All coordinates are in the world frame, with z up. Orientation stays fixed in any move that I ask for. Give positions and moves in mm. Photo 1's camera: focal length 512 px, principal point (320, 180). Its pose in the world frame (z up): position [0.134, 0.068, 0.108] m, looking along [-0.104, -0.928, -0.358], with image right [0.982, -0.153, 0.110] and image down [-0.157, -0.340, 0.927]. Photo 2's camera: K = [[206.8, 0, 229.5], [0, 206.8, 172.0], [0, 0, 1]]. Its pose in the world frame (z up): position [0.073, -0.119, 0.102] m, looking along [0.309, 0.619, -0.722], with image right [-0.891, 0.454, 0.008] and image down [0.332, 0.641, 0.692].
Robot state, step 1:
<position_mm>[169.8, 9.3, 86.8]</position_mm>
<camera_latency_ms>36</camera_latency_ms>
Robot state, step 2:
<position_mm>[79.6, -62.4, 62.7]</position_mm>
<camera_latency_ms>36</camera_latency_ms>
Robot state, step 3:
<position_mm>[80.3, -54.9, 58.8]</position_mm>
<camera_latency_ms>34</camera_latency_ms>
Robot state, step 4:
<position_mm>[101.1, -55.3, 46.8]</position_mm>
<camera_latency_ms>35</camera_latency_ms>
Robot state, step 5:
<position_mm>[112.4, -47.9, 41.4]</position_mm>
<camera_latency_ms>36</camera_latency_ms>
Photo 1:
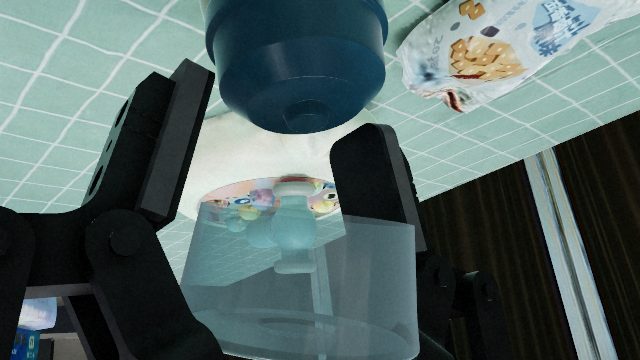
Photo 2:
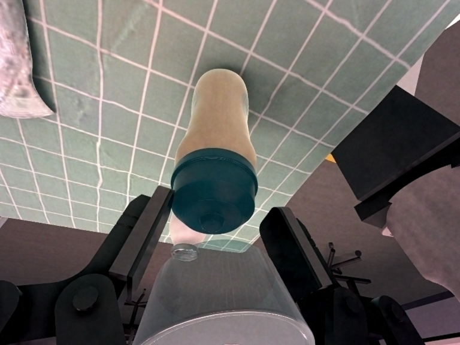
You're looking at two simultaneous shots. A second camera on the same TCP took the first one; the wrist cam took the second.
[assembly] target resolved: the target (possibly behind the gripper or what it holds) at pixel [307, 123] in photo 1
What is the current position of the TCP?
[112.4, -47.9, 41.4]

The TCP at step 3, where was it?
[80.3, -54.9, 58.8]

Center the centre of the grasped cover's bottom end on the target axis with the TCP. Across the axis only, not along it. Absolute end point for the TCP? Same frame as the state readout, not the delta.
[114.1, -51.7, 41.4]
